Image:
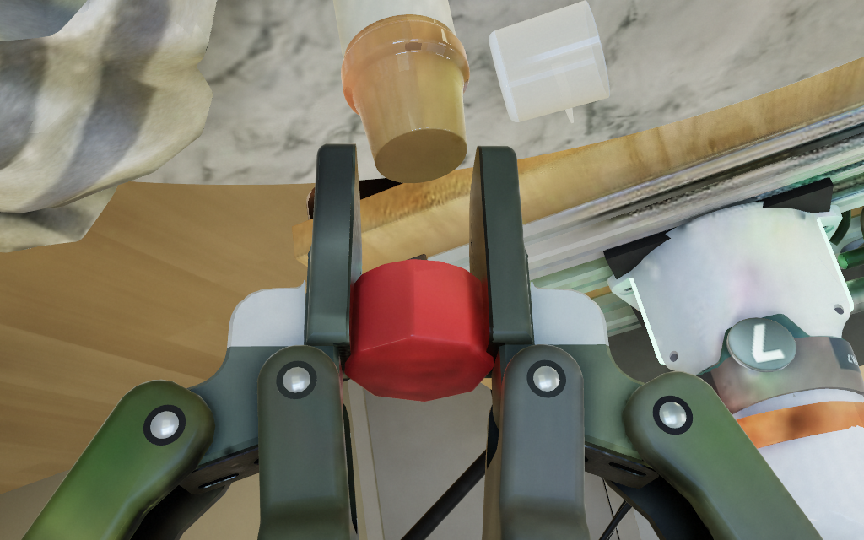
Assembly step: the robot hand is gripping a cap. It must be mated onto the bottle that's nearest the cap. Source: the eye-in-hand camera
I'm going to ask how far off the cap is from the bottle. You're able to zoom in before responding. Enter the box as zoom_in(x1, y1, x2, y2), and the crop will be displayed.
zoom_in(210, 20, 600, 410)
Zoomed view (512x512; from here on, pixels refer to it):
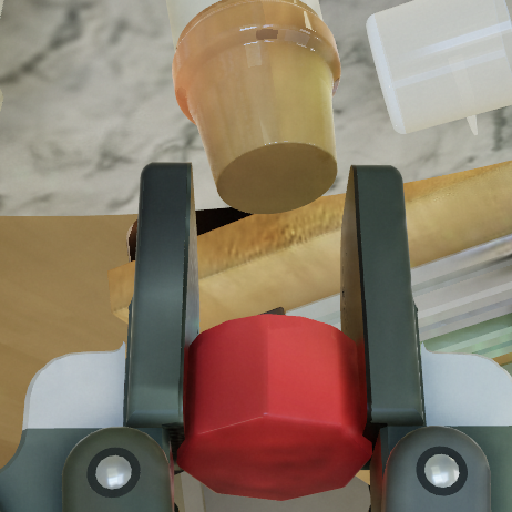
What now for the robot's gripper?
Swing the cap's back end 8° right and 8° away from the camera, pivoting on its leading end. Shift the cap 5.4 mm right and 2.1 mm away from the camera. Then guide it straight on.
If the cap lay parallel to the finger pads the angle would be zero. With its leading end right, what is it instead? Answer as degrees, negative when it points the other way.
0
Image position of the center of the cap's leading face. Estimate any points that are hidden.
[272, 363]
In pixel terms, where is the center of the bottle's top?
[277, 180]
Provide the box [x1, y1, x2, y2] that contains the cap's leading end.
[184, 313, 360, 407]
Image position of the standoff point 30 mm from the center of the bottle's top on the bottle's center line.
[313, 363]
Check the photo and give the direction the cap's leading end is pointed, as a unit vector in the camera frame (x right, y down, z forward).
[-0.02, -0.83, 0.56]
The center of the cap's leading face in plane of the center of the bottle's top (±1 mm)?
No
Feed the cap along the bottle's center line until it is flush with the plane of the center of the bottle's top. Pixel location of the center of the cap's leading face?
[239, 179]
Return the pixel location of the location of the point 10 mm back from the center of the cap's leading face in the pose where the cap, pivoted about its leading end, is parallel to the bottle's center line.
[285, 433]
